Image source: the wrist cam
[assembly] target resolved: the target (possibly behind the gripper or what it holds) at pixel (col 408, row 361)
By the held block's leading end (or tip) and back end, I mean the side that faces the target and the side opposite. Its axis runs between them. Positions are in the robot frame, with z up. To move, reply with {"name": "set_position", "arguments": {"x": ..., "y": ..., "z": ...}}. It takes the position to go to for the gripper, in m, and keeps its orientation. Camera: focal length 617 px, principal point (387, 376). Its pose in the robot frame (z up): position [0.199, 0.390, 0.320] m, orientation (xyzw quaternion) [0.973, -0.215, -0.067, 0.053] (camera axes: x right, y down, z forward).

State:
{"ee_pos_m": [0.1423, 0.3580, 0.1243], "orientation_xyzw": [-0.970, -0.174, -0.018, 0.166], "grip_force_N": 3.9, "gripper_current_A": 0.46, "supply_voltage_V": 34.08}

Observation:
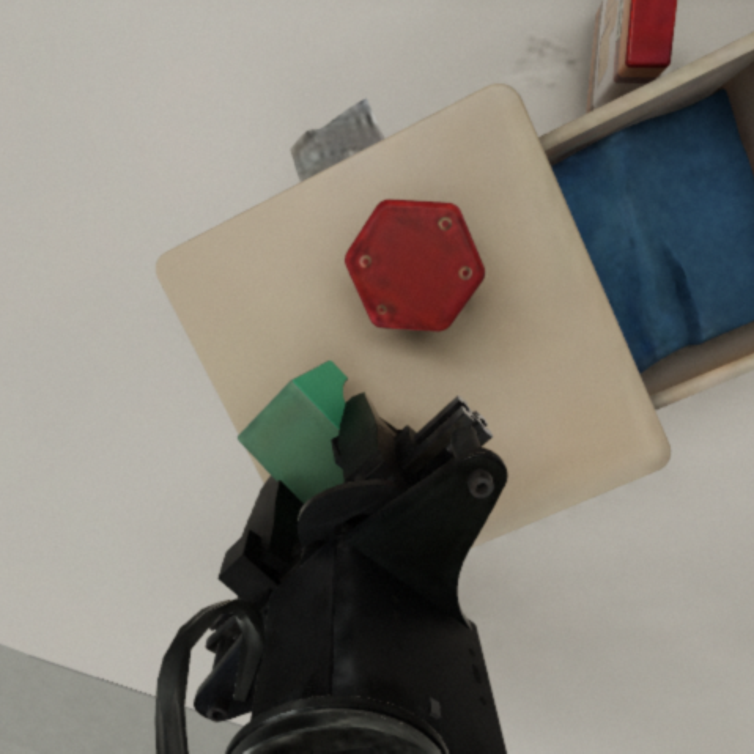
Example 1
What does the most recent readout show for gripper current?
0.46 A
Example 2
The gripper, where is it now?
[0.1423, 0.3580, 0.1243]
